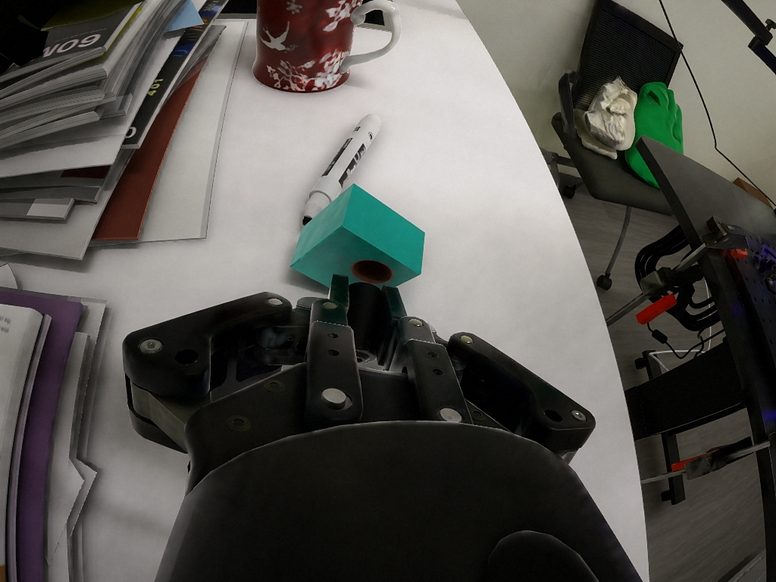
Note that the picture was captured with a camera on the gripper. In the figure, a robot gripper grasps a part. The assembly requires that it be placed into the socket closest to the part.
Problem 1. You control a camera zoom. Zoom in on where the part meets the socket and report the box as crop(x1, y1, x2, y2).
crop(260, 230, 410, 380)
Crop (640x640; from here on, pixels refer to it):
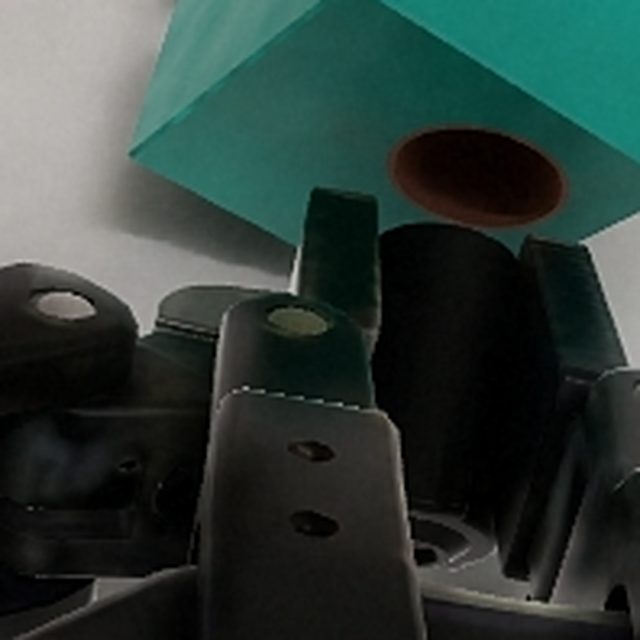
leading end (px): [445, 258]
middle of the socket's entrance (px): [477, 179]
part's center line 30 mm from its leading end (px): [410, 517]
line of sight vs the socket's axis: 57 degrees
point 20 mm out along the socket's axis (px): [448, 340]
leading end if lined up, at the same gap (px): [466, 239]
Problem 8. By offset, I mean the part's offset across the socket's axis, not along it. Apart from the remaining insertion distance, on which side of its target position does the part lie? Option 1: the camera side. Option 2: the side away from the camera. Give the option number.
2
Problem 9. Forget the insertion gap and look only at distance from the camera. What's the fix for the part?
Move it toward the camera.
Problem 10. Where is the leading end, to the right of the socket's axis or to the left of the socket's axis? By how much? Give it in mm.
left, 1.9 mm
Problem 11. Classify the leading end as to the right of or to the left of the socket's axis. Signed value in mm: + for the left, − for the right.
1.9
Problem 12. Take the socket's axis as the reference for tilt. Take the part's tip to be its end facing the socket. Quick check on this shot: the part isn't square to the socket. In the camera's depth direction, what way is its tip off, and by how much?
Toward the camera, 2°
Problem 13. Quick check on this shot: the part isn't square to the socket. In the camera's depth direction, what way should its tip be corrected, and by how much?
Away from the camera, 2°
